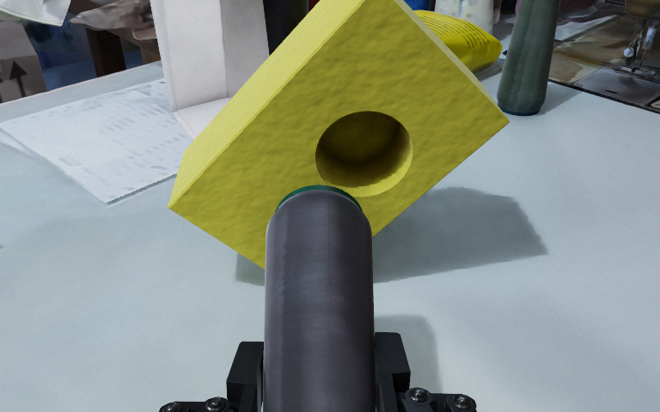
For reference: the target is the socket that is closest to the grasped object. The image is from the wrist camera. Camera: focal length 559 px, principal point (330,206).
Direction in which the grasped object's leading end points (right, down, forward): [-0.02, -0.58, 0.81]
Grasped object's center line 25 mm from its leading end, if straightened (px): (322,265)
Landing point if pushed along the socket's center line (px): (314,173)
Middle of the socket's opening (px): (364,156)
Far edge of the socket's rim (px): (369,196)
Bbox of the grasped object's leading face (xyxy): [273, 185, 364, 256]
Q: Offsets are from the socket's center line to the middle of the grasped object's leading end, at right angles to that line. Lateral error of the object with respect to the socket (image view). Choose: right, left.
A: Left
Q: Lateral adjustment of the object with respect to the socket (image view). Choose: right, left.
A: Right
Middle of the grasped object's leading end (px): (318,222)
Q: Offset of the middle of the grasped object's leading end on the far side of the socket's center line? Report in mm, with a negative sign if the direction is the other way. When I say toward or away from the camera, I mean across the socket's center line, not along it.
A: 5
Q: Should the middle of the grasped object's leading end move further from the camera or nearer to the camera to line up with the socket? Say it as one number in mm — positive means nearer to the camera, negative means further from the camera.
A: 5
